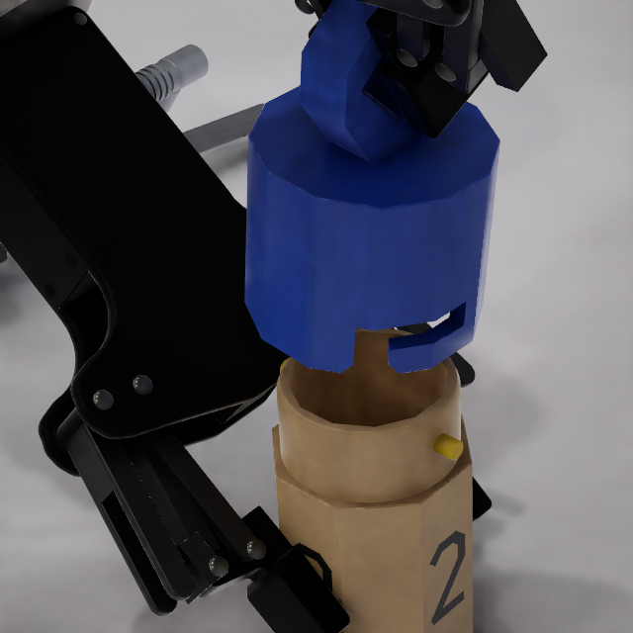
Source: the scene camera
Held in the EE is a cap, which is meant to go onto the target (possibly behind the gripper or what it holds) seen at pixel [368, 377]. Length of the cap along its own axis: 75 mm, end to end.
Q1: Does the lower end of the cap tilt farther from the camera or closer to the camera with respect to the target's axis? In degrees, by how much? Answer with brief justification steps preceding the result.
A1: If it were straight, the cap would be seen about 55° from end-on
It's seen about 53° from end-on
Its top leans 55 - 53 = 2° closer to the camera, so its lower end points farther from the camera
=> farther, 2°
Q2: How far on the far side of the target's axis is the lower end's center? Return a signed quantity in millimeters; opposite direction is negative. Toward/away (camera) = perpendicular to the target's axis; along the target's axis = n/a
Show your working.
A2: Lower end at (364, 304), target at (368, 377)
Gap along the axis ≈ 16.6 mm
Pushed straight on, it lands at (366, 368)
Its miss has a component of 8.9 px farther from the camera
Scale that way ≈ 2.83 px/mm
Offset = 8.9 / 2.83 = 3.1 mm
=> 3.1
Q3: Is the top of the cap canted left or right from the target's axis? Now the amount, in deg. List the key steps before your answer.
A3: Lower end at (364, 304)
50 mm back along its center line: (377, 97)
If it were straight, that would be at (356, 94)
The difference has a component of 20.8 px right
At about 5.15 px/mm, that's 20.8 / 5.15 = 4.0 mm
Its top leans asin(4.0 / 50) = 5° that way, so its lower end points left
=> right, 5°
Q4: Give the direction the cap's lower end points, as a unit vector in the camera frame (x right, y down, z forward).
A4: [-0.04, 0.80, 0.60]
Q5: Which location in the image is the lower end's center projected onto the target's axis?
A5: (365, 313)
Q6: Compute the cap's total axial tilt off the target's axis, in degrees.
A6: 5°
